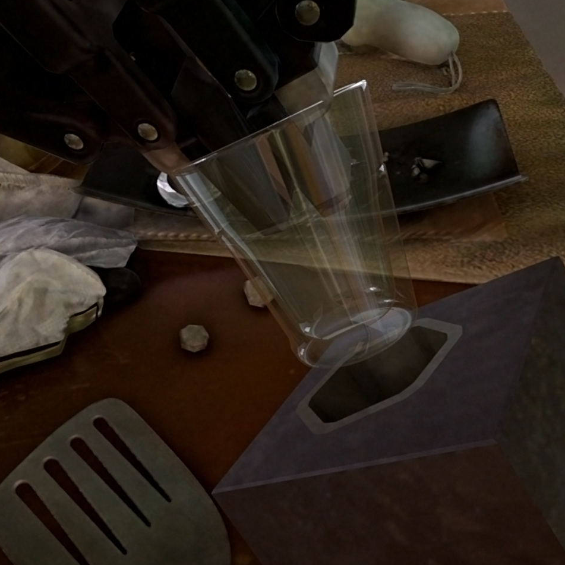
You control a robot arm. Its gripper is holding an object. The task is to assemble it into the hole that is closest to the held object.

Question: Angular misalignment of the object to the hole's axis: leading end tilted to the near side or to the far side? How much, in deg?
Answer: 7.2° to the far side
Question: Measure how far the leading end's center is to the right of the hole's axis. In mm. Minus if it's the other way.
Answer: 1.5
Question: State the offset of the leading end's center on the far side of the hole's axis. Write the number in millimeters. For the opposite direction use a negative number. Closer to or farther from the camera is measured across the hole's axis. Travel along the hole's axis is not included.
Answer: -2.7
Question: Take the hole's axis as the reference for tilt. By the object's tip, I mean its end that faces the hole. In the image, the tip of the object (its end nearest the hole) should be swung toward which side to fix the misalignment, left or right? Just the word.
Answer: right
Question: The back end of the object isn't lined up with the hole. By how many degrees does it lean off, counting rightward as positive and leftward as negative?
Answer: +8.1°
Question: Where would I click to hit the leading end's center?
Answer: (358, 335)
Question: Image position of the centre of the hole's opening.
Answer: (374, 370)
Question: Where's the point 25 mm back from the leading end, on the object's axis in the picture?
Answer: (323, 256)
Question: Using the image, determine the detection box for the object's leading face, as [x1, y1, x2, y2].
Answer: [299, 302, 419, 371]
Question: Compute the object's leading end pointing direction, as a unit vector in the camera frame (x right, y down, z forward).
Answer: [0.41, 0.87, 0.27]
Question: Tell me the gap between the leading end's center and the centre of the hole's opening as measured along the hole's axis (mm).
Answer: 12.4
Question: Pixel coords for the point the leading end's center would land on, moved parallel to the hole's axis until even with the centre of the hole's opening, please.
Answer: (381, 370)
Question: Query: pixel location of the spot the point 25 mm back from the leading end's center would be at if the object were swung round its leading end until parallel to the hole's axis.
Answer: (310, 260)
